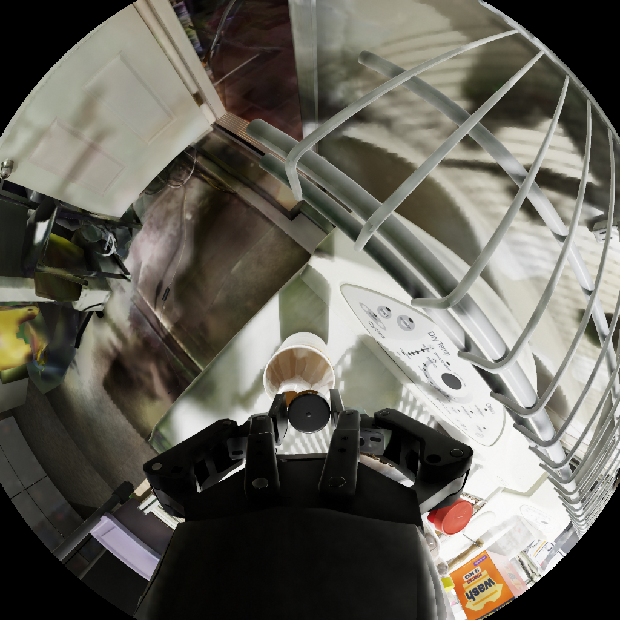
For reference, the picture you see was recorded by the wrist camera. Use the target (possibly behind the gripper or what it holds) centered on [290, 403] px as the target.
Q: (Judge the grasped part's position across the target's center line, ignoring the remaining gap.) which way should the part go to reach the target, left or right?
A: left
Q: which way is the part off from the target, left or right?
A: right
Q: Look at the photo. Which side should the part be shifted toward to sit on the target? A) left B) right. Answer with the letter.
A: A
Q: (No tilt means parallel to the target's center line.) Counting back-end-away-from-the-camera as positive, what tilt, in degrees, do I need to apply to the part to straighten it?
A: 9 degrees
